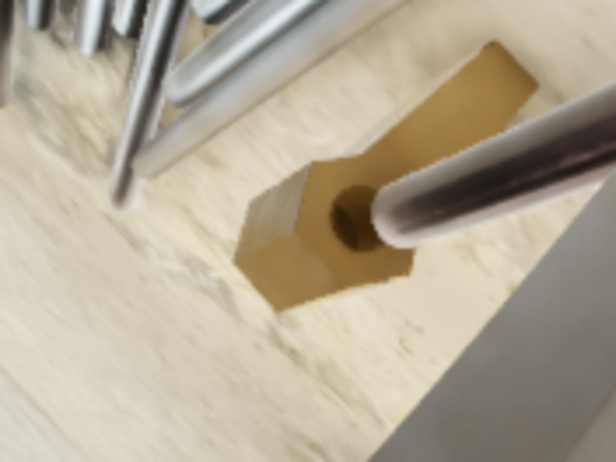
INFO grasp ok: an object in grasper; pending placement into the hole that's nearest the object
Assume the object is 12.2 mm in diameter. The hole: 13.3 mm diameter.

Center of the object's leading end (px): [399, 215]
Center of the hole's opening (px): [362, 218]
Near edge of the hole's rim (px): [333, 231]
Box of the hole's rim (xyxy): [330, 184, 393, 253]
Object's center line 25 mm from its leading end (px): [466, 189]
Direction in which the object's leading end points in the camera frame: [-0.51, 0.32, 0.80]
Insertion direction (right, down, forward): [-0.53, 0.35, 0.77]
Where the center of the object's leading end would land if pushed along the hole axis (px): [381, 224]
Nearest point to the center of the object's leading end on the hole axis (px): [380, 210]
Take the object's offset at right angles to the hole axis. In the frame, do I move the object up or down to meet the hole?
up
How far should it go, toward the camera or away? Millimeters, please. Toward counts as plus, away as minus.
+3.2 mm
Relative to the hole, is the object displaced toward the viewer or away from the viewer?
Away from the viewer
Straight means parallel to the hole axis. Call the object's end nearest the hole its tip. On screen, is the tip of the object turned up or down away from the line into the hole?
up
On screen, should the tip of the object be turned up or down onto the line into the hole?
down
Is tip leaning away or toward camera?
away
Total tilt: 3°
